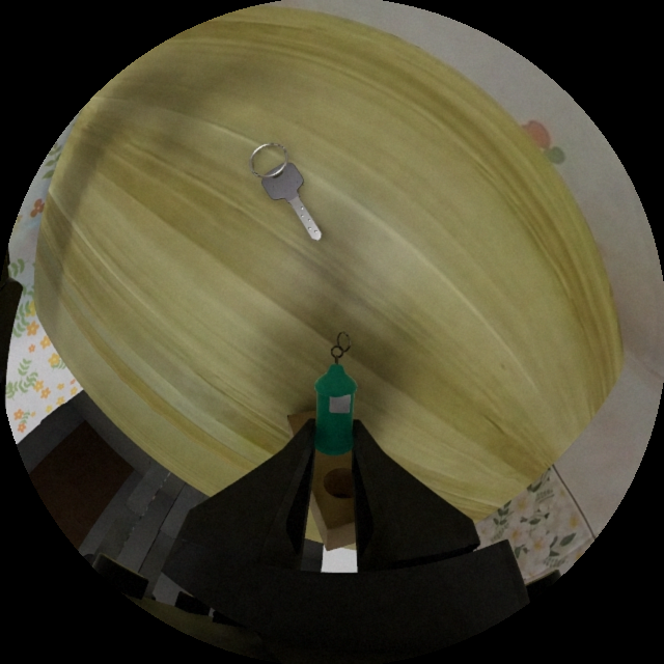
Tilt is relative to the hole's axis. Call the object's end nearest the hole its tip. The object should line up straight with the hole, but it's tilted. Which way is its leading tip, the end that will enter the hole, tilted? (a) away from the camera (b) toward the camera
b
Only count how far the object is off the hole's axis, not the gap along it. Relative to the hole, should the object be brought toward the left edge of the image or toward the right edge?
It should be brought toward the right edge.
